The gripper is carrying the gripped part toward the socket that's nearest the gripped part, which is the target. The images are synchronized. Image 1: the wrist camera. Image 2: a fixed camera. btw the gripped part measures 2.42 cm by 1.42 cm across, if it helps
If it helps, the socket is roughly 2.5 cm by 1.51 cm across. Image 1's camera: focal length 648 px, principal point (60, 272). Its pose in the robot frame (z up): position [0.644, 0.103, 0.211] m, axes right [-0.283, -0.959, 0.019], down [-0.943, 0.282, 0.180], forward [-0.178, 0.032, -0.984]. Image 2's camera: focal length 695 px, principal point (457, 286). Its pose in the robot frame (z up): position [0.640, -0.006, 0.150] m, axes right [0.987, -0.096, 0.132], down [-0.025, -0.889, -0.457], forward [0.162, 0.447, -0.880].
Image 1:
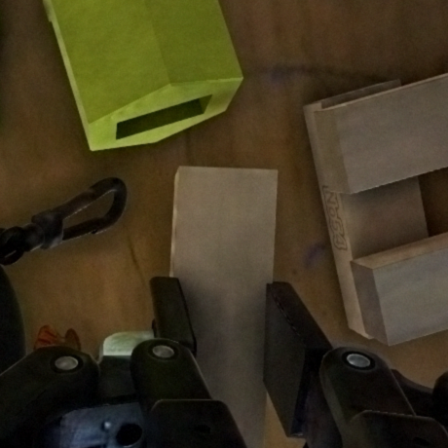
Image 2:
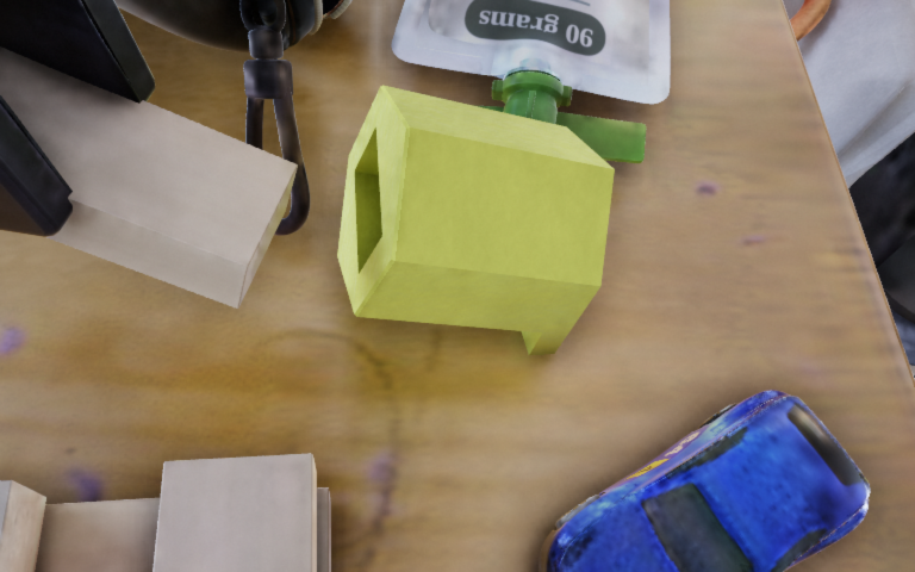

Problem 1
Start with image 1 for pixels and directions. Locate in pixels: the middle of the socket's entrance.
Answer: (162, 118)

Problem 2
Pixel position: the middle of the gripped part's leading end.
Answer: (224, 172)

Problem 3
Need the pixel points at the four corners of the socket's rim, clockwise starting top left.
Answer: (116, 122), (212, 93), (203, 113), (115, 140)

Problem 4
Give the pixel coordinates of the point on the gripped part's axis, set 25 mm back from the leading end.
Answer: (219, 268)

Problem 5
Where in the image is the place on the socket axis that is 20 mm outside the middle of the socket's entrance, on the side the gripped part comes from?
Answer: (184, 189)

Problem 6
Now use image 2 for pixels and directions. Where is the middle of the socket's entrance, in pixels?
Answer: (367, 200)

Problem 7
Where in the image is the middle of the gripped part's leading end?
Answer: (268, 236)

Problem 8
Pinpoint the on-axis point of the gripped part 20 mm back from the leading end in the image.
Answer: (157, 192)

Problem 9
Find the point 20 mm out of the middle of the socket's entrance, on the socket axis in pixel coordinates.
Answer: (262, 184)

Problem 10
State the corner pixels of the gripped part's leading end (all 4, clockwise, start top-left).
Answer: (298, 164), (285, 210), (238, 309), (247, 267)

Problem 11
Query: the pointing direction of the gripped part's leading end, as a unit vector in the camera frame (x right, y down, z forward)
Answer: [0.91, 0.37, 0.18]

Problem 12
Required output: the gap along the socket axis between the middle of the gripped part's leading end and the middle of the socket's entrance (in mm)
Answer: 19

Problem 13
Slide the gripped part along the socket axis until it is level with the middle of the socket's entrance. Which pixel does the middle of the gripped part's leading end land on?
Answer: (369, 249)

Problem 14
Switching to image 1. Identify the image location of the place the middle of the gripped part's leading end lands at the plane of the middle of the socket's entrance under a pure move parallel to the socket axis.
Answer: (202, 105)

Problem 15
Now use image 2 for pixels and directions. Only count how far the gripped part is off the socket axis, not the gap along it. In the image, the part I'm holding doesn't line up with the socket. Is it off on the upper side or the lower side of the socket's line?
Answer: lower

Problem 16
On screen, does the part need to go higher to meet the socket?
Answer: Yes

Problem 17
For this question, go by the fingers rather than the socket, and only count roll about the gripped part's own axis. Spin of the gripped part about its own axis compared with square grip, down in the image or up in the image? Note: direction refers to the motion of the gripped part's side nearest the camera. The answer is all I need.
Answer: up

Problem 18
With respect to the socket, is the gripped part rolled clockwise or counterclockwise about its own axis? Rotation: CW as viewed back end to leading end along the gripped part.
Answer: counterclockwise

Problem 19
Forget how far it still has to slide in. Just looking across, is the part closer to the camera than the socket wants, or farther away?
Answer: closer

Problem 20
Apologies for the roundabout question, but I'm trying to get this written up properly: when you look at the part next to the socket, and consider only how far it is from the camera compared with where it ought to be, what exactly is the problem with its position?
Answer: It's too close to the camera

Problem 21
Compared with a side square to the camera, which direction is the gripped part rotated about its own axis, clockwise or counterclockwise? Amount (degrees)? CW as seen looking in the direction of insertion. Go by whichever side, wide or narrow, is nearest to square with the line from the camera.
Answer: 35 degrees counterclockwise

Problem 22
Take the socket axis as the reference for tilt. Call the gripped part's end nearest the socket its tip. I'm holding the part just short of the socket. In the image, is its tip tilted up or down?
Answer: Down

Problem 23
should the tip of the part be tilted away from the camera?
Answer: yes

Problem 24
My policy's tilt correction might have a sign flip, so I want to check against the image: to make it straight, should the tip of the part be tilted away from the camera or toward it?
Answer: The tip should be tilted away from the camera.
